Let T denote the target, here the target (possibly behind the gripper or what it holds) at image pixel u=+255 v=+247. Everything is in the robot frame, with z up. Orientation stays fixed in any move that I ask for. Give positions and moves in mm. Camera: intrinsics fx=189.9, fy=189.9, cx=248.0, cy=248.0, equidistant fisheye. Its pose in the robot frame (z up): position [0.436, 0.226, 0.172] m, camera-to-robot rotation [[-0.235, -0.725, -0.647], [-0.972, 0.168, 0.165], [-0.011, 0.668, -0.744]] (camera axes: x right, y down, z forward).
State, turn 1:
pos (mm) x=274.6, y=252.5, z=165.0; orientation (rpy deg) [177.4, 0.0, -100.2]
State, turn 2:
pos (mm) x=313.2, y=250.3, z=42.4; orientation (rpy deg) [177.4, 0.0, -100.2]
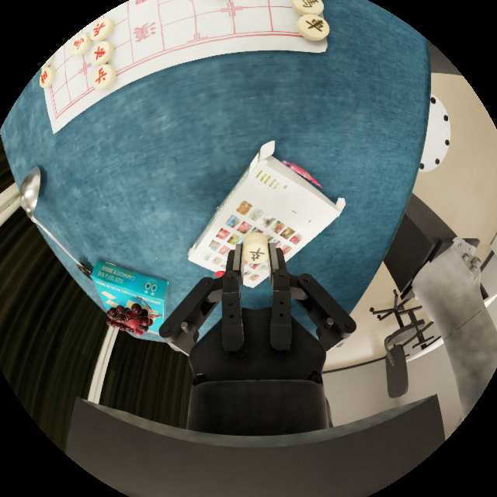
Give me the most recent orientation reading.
[177.4, 0.0, -100.2]
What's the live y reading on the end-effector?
250.3
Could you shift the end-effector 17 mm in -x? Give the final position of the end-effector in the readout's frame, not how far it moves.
x=296.2, y=250.3, z=42.4
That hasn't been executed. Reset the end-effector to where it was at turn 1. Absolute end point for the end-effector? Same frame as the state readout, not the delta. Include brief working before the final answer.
Now at x=313.2, y=250.3, z=42.4
Move by x=-38.6, y=2.2, z=122.6
x: 313.2 - 38.6 = 274.6
y: 250.3 + 2.2 = 252.5
z: 42.4 + 122.6 = 165.0
Final answer: x=274.6, y=252.5, z=165.0
